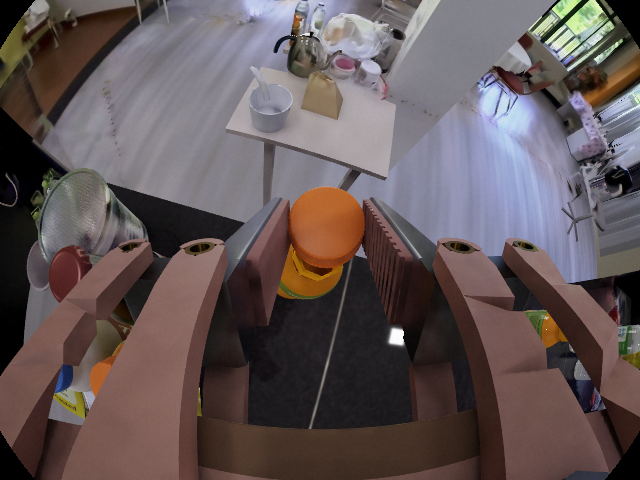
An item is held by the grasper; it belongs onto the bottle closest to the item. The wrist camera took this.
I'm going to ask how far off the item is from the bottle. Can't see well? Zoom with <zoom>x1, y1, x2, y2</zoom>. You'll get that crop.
<zoom>230, 160, 370, 300</zoom>
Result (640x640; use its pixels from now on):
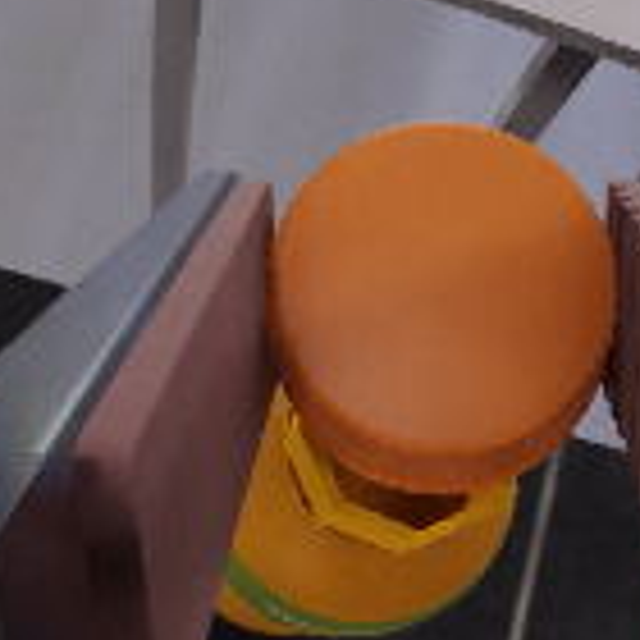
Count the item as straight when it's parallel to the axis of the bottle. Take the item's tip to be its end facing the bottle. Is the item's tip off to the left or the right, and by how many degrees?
The right, 13.0°
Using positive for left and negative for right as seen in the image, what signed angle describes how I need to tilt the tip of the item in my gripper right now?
13.0°
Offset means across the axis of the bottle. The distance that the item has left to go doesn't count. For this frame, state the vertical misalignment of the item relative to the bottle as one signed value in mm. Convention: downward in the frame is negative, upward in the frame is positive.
+6.1 mm
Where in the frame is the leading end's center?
(440, 330)
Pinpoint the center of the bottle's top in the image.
(418, 423)
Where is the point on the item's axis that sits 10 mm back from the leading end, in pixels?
(441, 302)
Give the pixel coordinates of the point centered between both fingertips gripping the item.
(439, 280)
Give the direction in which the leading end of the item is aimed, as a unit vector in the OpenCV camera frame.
[0.02, 0.22, 0.98]
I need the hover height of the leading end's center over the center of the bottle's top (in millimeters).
17.7
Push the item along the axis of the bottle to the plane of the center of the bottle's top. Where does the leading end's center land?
(403, 369)
